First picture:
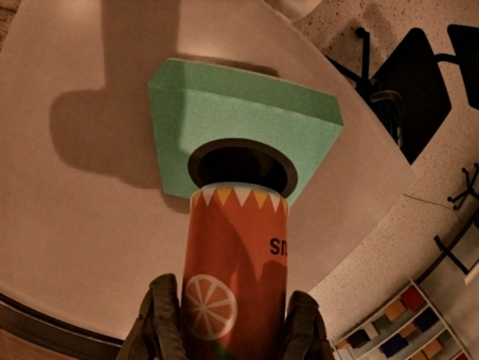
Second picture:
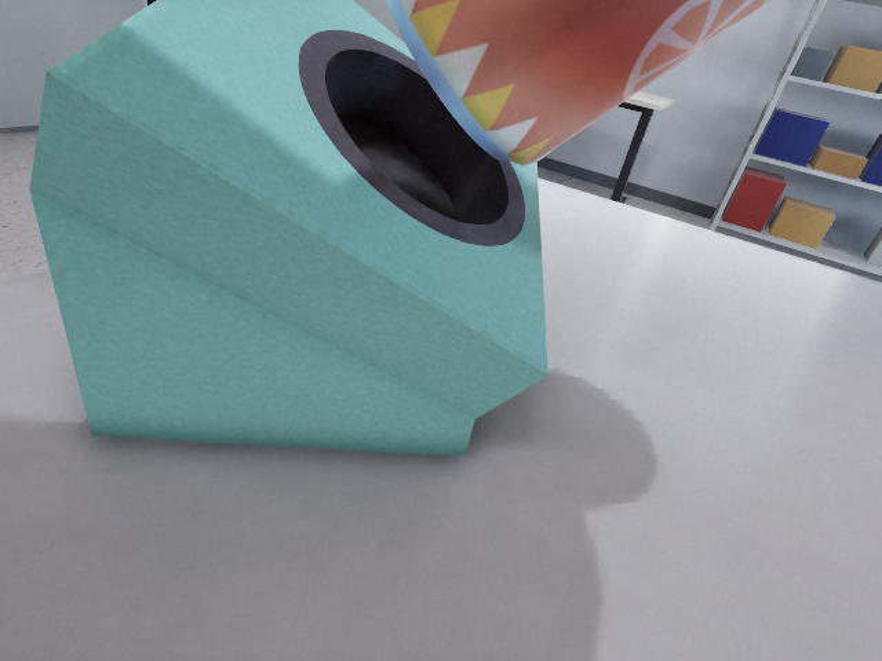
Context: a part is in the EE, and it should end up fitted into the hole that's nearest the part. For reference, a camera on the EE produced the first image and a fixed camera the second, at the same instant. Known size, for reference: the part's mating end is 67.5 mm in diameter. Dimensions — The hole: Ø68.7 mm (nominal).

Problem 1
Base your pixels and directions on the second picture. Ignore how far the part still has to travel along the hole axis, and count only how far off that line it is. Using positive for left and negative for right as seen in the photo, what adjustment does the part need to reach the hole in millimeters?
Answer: -5 mm

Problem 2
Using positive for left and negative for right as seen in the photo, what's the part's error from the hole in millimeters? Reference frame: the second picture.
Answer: +5 mm

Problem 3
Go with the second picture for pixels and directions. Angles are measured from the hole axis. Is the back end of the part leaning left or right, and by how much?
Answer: Right, 13°

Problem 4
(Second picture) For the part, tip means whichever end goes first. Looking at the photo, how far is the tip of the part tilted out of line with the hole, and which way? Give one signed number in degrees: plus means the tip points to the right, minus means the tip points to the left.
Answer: -13°

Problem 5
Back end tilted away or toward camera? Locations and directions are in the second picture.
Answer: away
